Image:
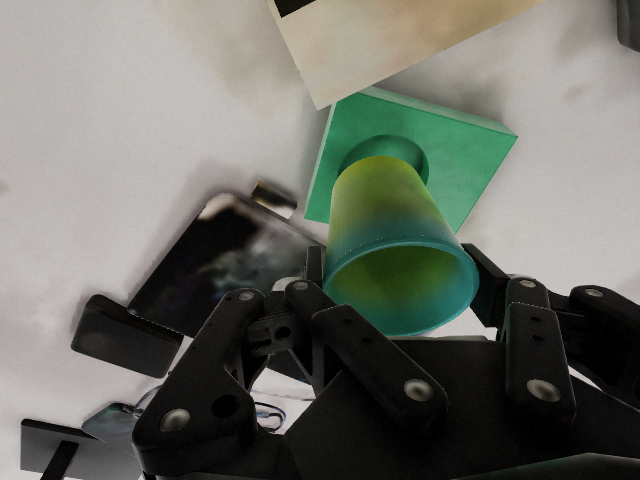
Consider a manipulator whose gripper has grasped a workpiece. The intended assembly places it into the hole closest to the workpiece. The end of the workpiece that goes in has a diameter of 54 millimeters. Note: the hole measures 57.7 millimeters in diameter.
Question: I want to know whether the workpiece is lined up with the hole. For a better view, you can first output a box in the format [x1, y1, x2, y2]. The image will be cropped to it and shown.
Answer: [270, 70, 550, 350]
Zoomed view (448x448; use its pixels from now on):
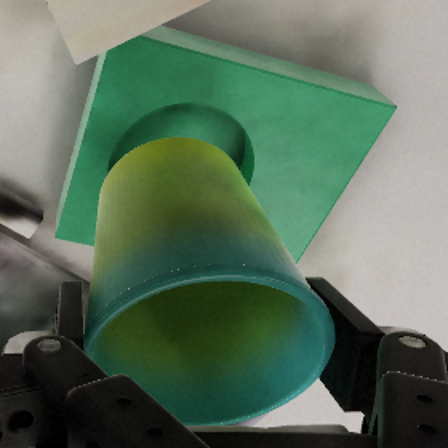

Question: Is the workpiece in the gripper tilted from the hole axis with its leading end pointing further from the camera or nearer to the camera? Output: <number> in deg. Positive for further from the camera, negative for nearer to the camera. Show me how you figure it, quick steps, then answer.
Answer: If it were straight, the workpiece would be seen about 32° from end-on
It's seen about 37° from end-on
Its rear end leans 37 - 32 = 5° further from the camera, so its leading end points nearer to the camera
Final answer: -5

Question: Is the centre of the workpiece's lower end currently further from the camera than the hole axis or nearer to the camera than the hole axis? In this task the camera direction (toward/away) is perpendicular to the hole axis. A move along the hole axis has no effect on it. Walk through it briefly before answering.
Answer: Leading end at (169, 197), hole at (180, 173)
Gap along the axis ≈ 20.9 mm
Pushed straight in, it lands at (162, 170)
Its miss has a component of 8.4 px nearer to the camera
Scale that way ≈ 2.22 px/mm
Offset = 8.4 / 2.22 = 3.8 mm
Final answer: nearer

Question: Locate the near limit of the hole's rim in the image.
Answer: (163, 106)

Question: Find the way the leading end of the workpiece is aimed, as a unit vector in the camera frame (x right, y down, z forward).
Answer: [0.00, -0.69, 0.73]

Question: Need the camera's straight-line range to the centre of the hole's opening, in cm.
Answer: 22.2 cm
